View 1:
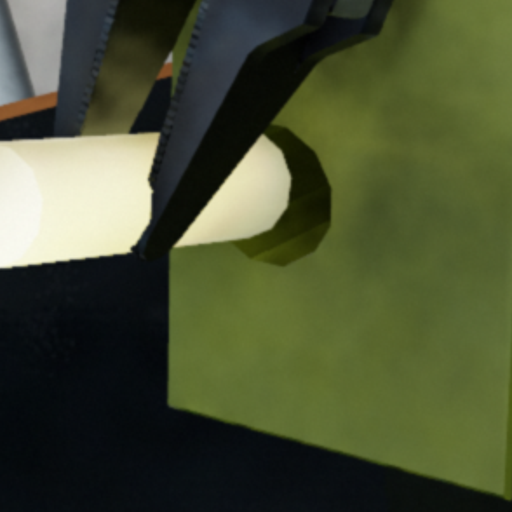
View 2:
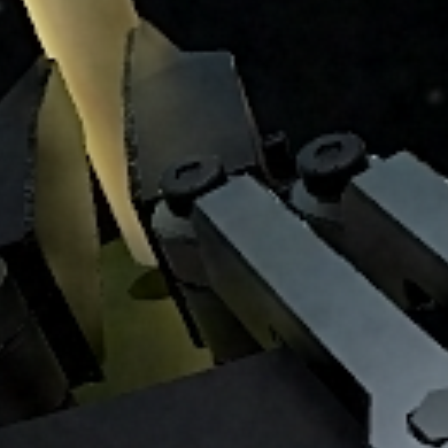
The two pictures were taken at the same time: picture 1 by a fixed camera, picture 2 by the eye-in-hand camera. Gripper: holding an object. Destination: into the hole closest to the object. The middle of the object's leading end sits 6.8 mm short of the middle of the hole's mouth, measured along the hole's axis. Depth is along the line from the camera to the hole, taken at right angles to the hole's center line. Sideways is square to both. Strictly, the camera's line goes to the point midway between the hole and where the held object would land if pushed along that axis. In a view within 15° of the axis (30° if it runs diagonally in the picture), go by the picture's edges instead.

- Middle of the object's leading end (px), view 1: [242, 183]
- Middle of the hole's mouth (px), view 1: [268, 193]
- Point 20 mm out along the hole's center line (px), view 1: [181, 234]
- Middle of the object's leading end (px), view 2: [174, 238]
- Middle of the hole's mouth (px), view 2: [186, 272]
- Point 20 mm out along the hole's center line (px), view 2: [141, 153]
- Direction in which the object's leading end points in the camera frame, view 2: [0.31, 0.89, 0.33]
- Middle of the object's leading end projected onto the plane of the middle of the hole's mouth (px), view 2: [189, 278]
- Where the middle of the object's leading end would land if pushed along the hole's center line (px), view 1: [271, 170]
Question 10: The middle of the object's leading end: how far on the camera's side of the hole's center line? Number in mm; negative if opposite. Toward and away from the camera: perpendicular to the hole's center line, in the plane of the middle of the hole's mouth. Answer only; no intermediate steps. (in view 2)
3.3
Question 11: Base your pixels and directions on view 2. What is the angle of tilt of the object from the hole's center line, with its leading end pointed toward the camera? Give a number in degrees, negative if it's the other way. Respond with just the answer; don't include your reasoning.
-13
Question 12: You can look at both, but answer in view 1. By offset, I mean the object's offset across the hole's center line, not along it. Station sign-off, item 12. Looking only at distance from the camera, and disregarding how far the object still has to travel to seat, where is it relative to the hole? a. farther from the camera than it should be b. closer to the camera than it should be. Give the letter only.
b
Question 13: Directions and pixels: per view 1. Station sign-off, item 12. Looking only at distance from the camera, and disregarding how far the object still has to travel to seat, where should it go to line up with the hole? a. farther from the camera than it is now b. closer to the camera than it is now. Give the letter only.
a
